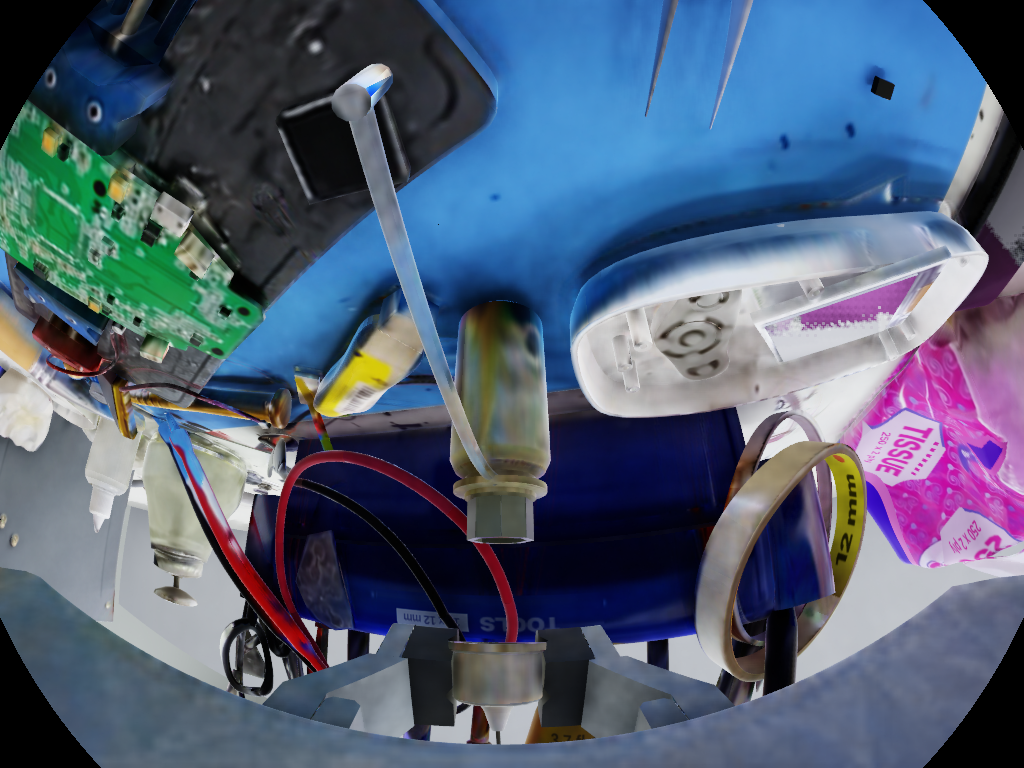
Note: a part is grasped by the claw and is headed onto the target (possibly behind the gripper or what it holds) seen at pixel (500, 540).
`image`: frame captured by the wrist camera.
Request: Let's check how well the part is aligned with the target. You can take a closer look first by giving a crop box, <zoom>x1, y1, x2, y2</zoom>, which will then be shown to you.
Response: <zoom>340, 488, 620, 768</zoom>
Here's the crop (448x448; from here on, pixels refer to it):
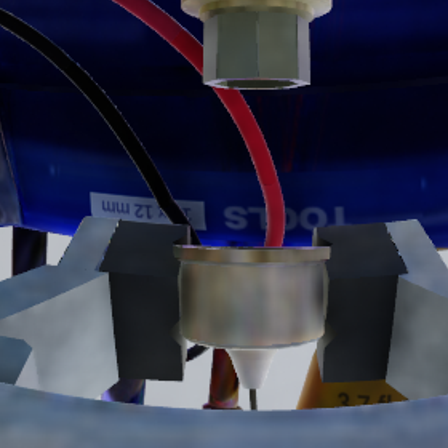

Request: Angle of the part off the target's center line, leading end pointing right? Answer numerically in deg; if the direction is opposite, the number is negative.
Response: 1

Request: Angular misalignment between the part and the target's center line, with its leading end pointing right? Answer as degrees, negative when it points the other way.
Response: 1

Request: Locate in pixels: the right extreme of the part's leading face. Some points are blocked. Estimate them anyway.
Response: (329, 247)

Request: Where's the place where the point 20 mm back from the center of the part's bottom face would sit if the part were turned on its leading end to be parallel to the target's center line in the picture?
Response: (253, 386)

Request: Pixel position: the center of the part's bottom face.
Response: (251, 248)

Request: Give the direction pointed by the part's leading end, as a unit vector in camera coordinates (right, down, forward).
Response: [-0.01, -0.80, 0.60]

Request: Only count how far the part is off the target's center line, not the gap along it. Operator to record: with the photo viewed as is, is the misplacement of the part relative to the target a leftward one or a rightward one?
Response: Leftward

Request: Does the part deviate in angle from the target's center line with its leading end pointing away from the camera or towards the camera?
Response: Away

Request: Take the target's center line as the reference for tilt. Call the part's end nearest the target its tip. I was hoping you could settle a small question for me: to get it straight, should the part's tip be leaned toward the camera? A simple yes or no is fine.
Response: Yes

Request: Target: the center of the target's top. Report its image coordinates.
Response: (256, 84)

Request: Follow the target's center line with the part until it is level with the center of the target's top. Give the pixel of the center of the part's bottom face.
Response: (250, 85)
